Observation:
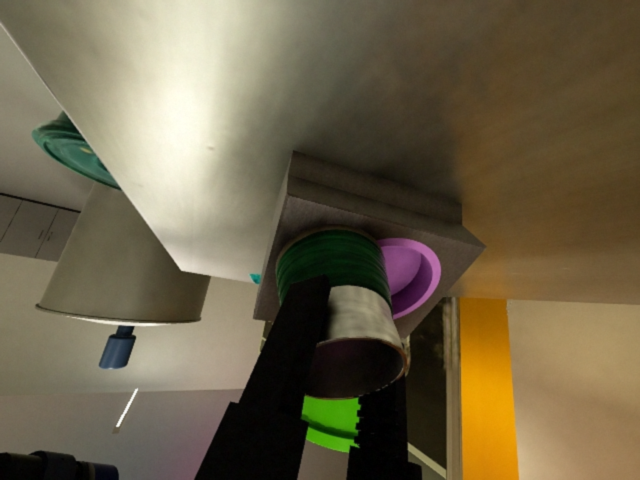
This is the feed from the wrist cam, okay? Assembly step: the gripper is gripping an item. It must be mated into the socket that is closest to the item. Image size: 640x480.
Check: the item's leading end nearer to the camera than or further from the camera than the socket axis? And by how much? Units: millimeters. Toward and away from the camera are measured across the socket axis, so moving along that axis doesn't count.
nearer, 25 mm
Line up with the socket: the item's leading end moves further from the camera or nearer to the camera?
further
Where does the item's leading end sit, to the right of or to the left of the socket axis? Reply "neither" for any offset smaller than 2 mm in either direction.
left
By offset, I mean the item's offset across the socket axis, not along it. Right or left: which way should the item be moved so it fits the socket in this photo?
right
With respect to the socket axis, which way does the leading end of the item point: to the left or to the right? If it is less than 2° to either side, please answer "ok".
ok
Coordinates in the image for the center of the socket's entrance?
(381, 286)
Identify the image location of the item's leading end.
(330, 269)
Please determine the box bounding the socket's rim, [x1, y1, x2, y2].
[331, 245, 432, 319]
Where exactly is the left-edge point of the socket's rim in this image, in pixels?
(332, 300)
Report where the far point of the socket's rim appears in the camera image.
(388, 316)
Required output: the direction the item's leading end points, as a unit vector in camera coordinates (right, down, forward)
[-0.07, -0.57, 0.82]
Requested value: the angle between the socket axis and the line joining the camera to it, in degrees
50°
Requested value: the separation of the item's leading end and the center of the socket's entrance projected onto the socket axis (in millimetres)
1 mm
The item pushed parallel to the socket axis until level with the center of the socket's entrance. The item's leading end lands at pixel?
(330, 268)
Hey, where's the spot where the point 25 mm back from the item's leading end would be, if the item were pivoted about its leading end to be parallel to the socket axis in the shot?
(337, 307)
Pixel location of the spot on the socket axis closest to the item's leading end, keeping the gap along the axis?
(381, 287)
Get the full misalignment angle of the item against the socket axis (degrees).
1°
